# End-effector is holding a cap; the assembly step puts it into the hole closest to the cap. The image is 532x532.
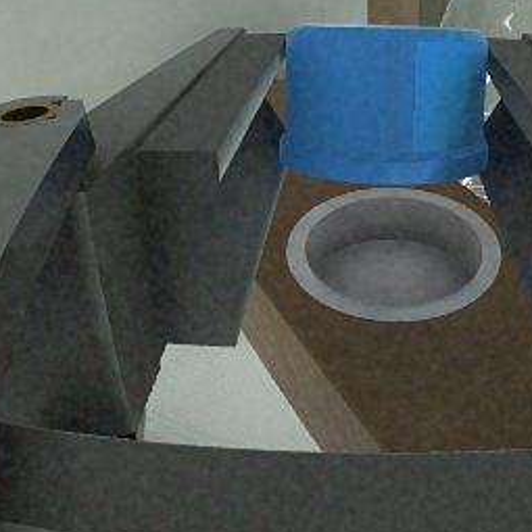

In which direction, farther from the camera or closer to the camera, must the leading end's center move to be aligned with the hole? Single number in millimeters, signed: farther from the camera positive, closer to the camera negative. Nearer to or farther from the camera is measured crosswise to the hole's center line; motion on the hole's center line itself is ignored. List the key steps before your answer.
Leading end at (383,158), hole at (394,246)
Gap along the axis ≈ 32.9 mm
Pushed straight in, it lands at (380,310)
Its miss has a component of 64.6 px closer to the camera
Scale that way ≈ 3.28 px/mm
Offset = 64.6 / 3.28 = 19.7 mm
Final answer: 19.7
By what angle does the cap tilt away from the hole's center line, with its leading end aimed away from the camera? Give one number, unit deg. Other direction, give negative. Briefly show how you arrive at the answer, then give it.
If it were straight, the cap would be seen about 59° from end-on
It's seen about 78° from end-on
Its rear end leans 78 - 59 = 19° farther from the camera, so its leading end points closer to the camera
Final answer: -19
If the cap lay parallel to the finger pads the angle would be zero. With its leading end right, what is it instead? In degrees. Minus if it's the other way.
-1
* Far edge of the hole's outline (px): (394,196)
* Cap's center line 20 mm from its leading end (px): (387,31)
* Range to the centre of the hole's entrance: 14.1 cm
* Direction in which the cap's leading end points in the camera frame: [-0.03, 0.97, 0.24]
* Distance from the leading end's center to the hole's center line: 19.8 mm
